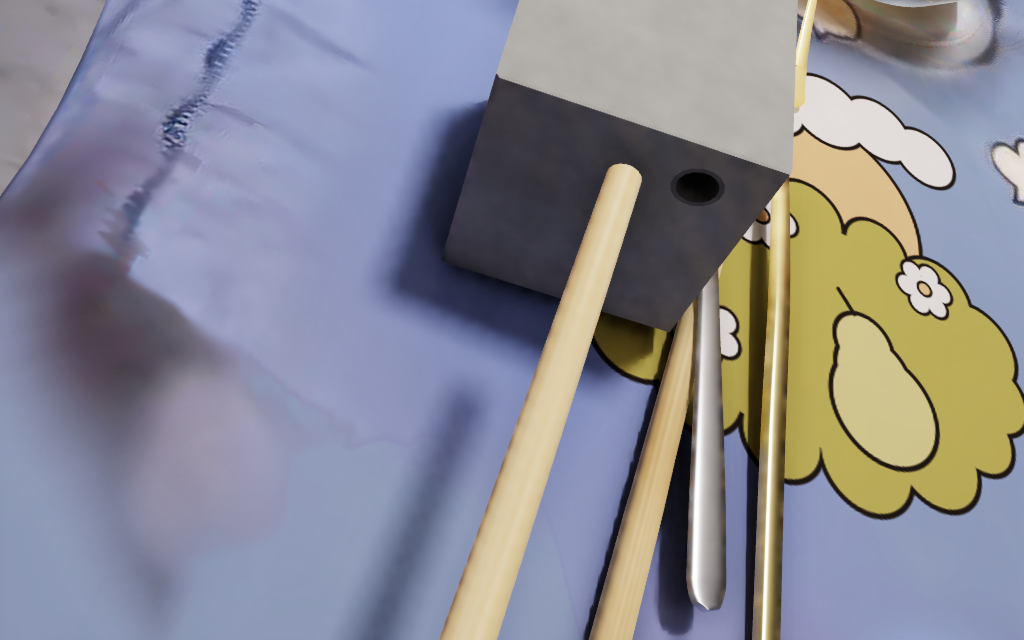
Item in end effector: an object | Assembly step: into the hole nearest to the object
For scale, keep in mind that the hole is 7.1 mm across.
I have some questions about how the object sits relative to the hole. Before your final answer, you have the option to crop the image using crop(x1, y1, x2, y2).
crop(470, 0, 810, 340)
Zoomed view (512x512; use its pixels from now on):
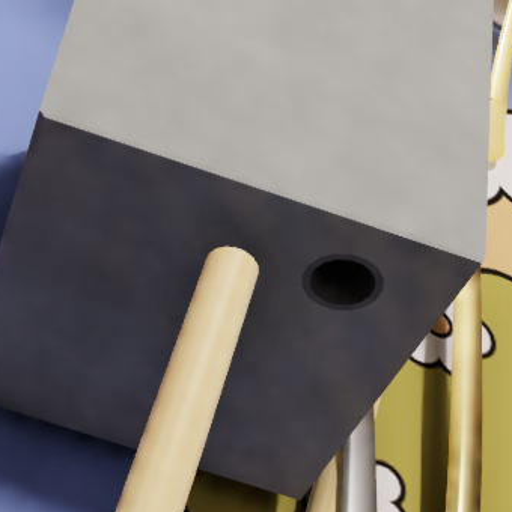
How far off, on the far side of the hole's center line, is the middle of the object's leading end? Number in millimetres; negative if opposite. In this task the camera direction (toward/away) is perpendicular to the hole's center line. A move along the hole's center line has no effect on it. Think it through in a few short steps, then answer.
Leading end at (234, 260), hole at (342, 282)
Gap along the axis ≈ 11.0 mm
Pushed straight in, it lands at (247, 185)
Its miss has a component of 85.8 px nearer to the camera
Scale that way ≈ 6.77 px/mm
Offset = 85.8 / 6.77 = 12.7 mm
So: -12.7
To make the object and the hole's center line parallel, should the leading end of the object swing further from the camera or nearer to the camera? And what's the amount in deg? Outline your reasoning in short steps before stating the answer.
If it were straight, the object would be seen about 46° from end-on
It's seen about 46° from end-on
Its back end leans 46 - 46 = 0°
So: 0°
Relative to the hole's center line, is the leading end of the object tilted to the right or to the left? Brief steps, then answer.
Leading end at (234, 260)
20 mm back along its center line: (182, 413)
If it were straight, that would be at (206, 417)
The difference has a component of 24.0 px to the left
At about 10.91 px/mm, that's 24.0 / 10.91 = 2.2 mm
Its back end leans asin(2.2 / 20) = 6° that way, so its leading end points to the right
So: Right
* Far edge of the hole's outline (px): (338, 305)
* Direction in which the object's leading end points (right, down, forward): [0.31, -0.79, 0.53]
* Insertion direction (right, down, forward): [0.20, -0.81, 0.55]
